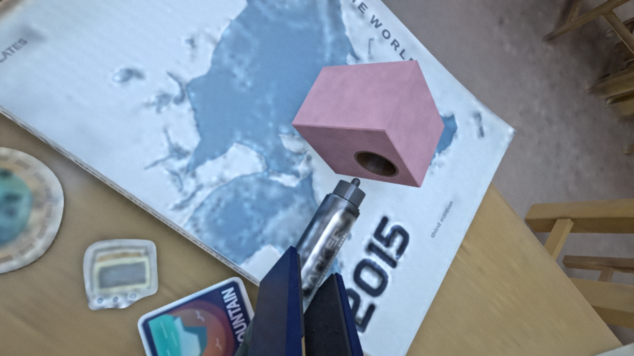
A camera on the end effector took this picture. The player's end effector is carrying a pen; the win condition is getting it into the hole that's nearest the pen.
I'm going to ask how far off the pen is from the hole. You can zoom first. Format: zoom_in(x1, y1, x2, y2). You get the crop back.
zoom_in(250, 110, 450, 310)
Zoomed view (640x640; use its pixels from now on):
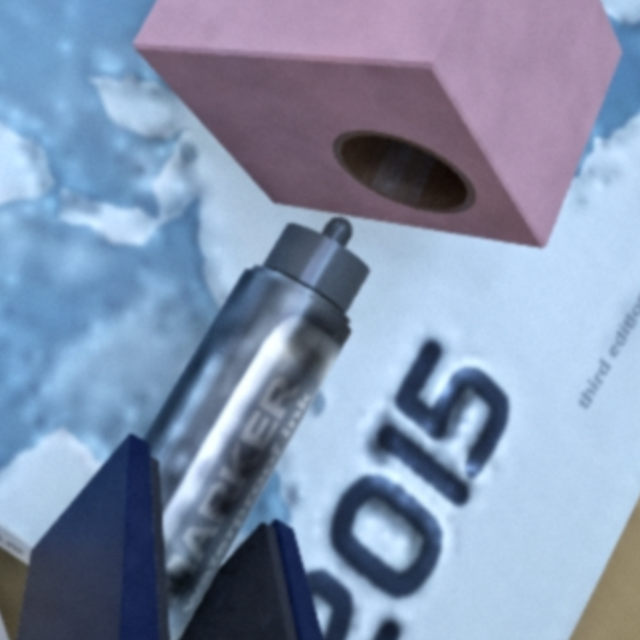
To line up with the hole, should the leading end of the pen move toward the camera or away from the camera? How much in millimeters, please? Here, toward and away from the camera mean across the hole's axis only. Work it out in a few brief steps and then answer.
Leading end at [345, 218], hole at [403, 173]
Gap along the axis ≈ 8.0 mm
Pushed straight in, it lands at [363, 178]
Its miss has a component of 20.7 px away from the camera
Scale that way ≈ 2.43 px/mm
Offset = 20.7 / 2.43 = 8.5 mm
Final answer: Toward, 8.5 mm
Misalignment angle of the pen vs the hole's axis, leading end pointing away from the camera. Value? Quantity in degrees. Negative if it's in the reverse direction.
-8
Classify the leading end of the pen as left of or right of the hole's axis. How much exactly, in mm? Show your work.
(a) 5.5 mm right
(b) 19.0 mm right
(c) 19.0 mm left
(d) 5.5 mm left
Leading end at [345, 218], hole at [403, 173]
Gap along the axis ≈ 8.0 mm
Pushed straight in, it lands at [363, 178]
Its miss has a component of 33.5 px left
Scale that way ≈ 6.1 px/mm
Offset = 33.5 / 6.1 = 5.5 mm
Final answer: d
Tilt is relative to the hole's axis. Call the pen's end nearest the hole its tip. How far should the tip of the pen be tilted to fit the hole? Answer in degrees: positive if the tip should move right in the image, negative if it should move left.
-6°
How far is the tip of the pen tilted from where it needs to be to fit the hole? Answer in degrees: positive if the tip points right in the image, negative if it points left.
+6°
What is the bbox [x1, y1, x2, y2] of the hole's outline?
[341, 135, 467, 208]
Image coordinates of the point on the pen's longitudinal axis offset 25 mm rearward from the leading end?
[270, 348]
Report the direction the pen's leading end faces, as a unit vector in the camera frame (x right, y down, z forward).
[0.51, -0.84, 0.17]
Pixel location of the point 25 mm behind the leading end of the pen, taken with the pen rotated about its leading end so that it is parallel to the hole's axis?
[284, 351]
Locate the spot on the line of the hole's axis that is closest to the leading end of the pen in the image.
[384, 215]
